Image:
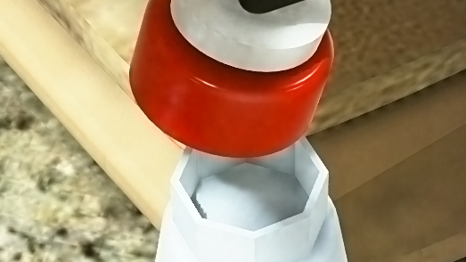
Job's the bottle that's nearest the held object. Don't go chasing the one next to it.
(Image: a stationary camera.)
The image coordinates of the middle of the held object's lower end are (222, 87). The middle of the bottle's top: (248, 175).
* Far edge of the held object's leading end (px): (219, 22)
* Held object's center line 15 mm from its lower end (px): (242, 26)
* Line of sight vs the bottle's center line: 38.8°
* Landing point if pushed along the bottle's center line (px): (223, 137)

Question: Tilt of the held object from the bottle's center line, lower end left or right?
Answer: Left

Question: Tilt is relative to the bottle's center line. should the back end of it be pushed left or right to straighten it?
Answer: left

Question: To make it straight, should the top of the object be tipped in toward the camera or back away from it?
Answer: It should be tipped 4.3 degrees in toward the camera.

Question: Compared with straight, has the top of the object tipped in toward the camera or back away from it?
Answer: It has tipped 4.3 degrees back away from the camera.

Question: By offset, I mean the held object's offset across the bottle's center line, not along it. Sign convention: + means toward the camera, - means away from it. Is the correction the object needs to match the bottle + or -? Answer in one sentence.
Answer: The correction is +.
